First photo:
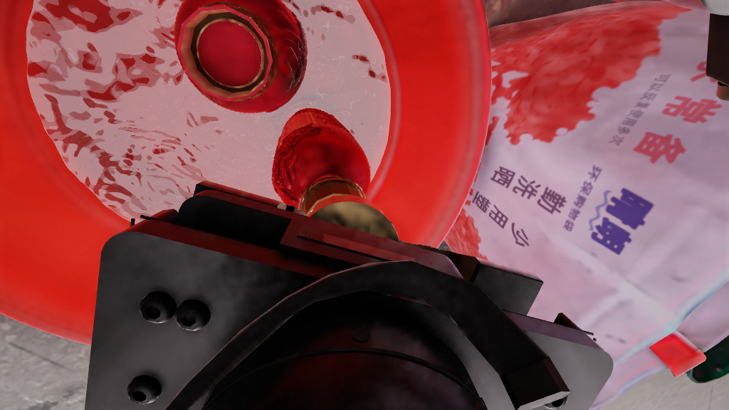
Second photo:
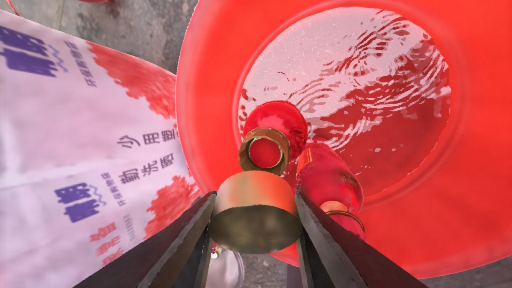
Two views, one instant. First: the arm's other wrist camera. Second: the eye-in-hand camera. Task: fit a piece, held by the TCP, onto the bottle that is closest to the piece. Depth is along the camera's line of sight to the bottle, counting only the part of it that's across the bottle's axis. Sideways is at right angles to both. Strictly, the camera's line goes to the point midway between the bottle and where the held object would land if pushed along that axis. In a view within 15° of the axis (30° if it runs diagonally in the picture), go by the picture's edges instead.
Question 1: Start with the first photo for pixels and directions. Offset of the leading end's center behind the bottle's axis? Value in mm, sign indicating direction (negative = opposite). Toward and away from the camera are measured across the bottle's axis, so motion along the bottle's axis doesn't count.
-10.6

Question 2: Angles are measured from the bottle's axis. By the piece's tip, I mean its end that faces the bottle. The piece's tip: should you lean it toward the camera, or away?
toward

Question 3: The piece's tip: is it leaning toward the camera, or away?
away
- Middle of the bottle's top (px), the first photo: (337, 222)
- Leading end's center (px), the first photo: (347, 239)
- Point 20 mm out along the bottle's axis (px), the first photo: (343, 240)
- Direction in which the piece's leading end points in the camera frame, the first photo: [-0.07, -0.19, 0.98]
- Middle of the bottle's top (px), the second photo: (261, 159)
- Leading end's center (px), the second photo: (255, 197)
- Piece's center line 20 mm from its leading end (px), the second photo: (255, 229)
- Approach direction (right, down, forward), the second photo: [0.24, -0.32, 0.92]
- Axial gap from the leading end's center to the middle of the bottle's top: 35.3 mm
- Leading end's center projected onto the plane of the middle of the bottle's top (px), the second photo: (265, 171)
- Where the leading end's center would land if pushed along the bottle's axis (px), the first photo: (336, 207)

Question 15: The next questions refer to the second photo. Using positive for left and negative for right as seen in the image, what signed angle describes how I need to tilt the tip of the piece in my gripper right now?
-18°

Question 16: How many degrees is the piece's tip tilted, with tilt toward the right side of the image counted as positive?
-18°
